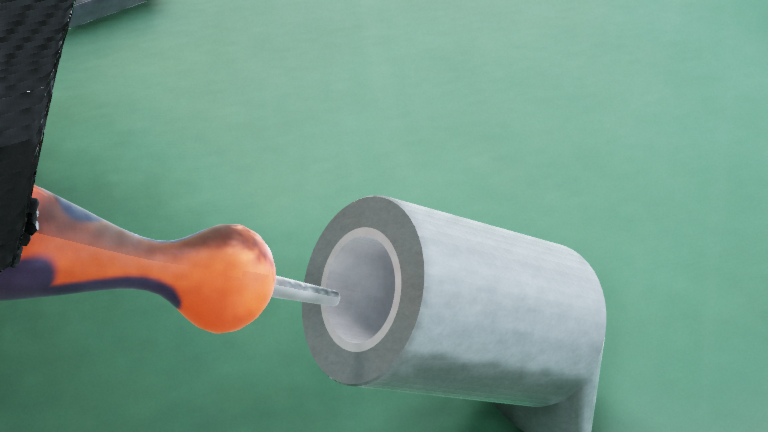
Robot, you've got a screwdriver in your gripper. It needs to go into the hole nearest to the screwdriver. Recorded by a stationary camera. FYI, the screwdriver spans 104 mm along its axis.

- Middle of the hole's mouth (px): [358, 288]
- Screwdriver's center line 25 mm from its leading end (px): [223, 279]
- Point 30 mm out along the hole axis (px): [228, 263]
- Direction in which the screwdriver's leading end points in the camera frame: [0.76, 0.19, 0.63]
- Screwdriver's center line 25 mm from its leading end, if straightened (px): [224, 278]
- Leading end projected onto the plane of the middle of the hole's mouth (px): [361, 303]
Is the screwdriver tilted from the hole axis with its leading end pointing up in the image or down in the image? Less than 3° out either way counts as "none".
none
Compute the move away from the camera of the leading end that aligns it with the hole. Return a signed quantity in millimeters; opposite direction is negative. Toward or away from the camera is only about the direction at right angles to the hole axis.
1.6
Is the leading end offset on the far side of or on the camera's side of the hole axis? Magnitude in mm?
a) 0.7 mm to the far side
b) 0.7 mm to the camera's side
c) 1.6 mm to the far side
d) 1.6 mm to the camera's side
d
